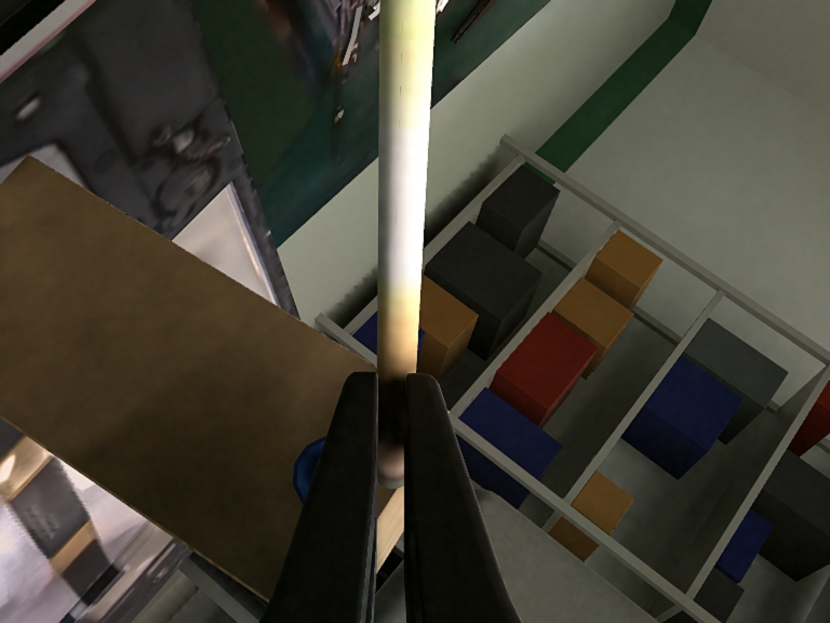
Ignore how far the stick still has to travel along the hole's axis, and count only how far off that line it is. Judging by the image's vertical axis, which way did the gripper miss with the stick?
Down
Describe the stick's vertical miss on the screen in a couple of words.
Too far down
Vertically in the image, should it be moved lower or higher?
Higher
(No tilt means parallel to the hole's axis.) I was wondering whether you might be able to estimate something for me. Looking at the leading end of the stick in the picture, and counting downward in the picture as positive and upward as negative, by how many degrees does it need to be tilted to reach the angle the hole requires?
-24°
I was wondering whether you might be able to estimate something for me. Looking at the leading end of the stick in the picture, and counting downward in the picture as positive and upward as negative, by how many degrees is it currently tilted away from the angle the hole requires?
+24°
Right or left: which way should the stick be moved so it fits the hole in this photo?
left
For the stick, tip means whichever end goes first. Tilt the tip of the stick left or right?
Right
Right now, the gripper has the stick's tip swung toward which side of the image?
Left
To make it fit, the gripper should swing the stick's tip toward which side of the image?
Right
